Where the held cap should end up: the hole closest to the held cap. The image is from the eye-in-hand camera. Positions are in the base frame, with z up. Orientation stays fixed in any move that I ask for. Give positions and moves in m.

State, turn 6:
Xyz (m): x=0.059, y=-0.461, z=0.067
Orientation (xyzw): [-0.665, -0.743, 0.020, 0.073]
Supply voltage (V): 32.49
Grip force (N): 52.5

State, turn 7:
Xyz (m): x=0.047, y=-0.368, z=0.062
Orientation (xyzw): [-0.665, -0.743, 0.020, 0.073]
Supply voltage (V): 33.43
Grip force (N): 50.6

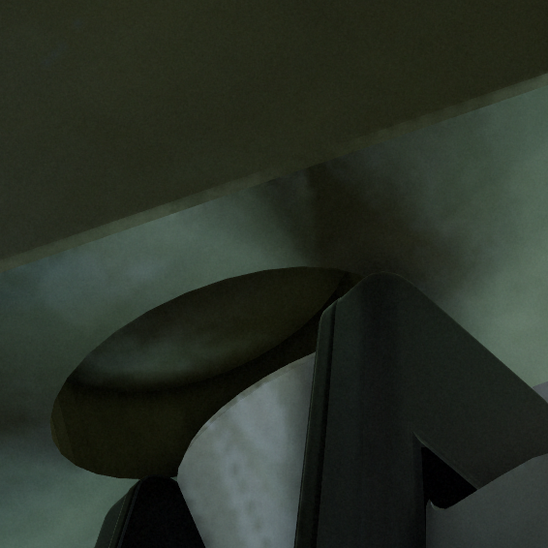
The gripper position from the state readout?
x=0.047, y=-0.368, z=0.062
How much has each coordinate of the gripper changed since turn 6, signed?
x=-0.012, y=0.093, z=-0.005
